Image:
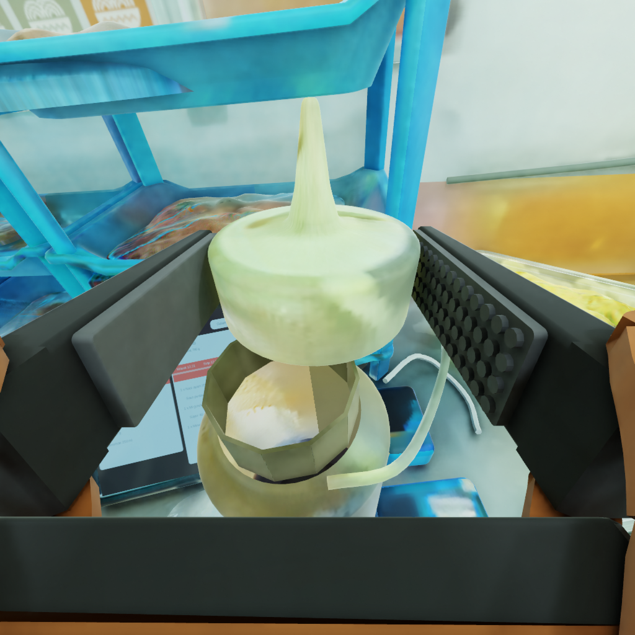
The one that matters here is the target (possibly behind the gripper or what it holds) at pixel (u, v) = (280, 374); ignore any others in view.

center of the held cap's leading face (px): (315, 301)
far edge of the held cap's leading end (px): (303, 261)
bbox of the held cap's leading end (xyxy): [225, 261, 406, 367]
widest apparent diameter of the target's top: 159 px
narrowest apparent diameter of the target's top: 126 px
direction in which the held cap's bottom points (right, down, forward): [0.02, 0.79, 0.62]
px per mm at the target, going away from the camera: 2.2
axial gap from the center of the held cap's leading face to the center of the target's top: 20 mm
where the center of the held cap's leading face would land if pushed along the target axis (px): (319, 339)
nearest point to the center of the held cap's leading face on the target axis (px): (270, 337)
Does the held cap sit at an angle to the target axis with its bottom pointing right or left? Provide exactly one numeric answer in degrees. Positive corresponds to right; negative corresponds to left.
-4
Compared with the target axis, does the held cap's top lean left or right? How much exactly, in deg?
right, 4°
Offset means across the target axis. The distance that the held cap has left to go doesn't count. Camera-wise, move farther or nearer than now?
Nearer
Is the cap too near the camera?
No
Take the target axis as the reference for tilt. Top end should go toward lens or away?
toward
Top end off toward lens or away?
away
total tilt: 5°
